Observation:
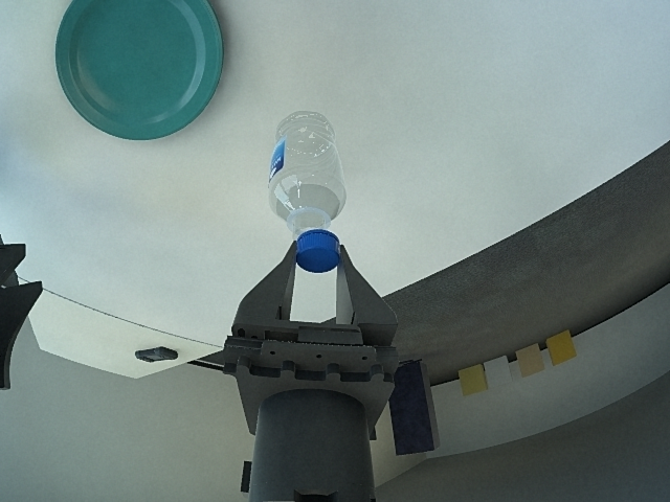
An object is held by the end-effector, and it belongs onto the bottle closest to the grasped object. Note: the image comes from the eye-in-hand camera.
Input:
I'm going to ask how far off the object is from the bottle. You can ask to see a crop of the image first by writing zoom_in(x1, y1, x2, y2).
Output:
zoom_in(280, 200, 390, 310)
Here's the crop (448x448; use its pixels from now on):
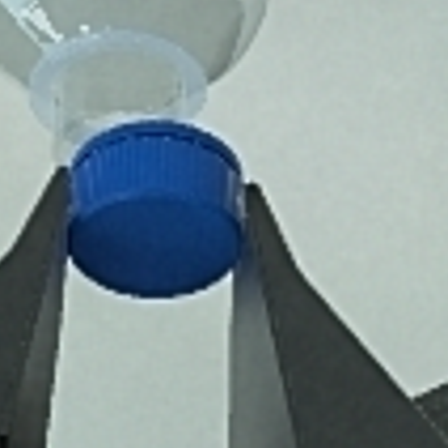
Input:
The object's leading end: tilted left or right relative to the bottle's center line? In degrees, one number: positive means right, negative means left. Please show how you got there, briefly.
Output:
Leading end at (155, 179)
10 mm back along its center line: (155, 225)
If it were straight, that would be at (159, 228)
The difference has a component of 4.2 px left
At about 6.0 px/mm, that's 4.2 / 6.0 = 0.7 mm
Its tail end leans asin(0.7 / 10) = 4° that way, so its leading end points right
Answer: 4
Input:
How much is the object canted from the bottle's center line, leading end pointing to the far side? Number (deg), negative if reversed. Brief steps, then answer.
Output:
If it were straight, the object would be seen about 54° from end-on
It's seen about 50° from end-on
Its tail end leans 54 - 50 = 4° to the near side, so its leading end points to the far side
Answer: 4
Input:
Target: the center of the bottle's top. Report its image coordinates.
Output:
(120, 151)
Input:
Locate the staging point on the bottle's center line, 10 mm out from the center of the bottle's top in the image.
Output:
(123, 199)
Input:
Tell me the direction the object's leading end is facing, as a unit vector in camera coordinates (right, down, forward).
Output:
[-0.03, -0.78, 0.63]
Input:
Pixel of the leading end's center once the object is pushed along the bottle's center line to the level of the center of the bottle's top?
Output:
(154, 159)
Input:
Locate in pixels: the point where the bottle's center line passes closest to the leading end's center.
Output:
(121, 171)
